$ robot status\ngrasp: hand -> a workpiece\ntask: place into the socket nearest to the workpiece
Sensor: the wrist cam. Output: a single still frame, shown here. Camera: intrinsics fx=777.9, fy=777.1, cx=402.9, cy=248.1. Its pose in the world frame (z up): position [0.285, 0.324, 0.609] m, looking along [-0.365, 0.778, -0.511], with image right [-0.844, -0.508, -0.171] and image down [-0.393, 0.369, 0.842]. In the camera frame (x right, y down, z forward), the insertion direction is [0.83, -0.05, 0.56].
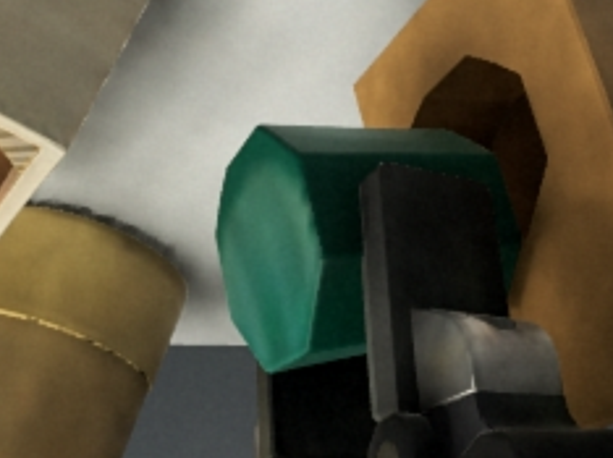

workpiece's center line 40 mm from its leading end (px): (262, 249)
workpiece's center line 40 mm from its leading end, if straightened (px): (261, 246)
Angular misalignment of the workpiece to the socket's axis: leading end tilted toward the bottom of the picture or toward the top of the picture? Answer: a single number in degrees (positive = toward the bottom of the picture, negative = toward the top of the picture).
-1
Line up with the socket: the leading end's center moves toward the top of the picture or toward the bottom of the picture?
up
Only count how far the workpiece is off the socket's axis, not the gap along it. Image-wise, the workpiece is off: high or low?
Low
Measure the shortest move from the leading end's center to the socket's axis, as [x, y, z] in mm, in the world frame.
[5.8, -6.6, -10.8]
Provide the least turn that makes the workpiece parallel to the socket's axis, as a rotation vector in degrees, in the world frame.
[0, 1, 0]
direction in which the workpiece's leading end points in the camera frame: [0.82, -0.06, 0.57]
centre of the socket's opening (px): (467, 165)
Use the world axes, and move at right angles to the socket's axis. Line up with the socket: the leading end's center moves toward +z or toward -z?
-z
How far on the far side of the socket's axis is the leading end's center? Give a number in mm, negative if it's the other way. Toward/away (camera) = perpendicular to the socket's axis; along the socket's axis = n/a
1.1
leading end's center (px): (451, 236)
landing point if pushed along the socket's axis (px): (464, 235)
